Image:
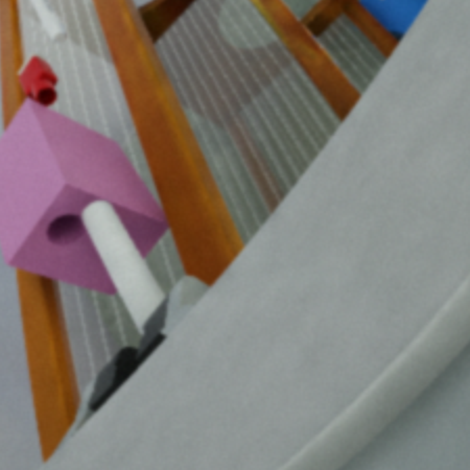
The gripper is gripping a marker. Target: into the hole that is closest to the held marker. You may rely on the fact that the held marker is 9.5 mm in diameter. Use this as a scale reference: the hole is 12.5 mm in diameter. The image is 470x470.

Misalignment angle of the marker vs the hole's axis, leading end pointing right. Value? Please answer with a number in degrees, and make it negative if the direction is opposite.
-1

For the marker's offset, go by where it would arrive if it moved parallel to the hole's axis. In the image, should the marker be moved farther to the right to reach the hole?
No

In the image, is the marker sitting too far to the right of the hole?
Yes

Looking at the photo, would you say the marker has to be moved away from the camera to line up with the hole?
Yes

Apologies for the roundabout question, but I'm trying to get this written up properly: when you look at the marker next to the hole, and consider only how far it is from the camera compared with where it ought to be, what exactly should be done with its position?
Move it farther from the camera
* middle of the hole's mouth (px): [66, 230]
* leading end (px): [97, 214]
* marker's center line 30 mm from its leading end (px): [135, 283]
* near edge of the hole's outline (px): [59, 216]

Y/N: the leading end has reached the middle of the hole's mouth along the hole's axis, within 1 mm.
no
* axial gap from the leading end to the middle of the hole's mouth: 7 mm
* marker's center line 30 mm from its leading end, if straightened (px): [134, 284]
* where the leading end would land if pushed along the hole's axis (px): [90, 200]
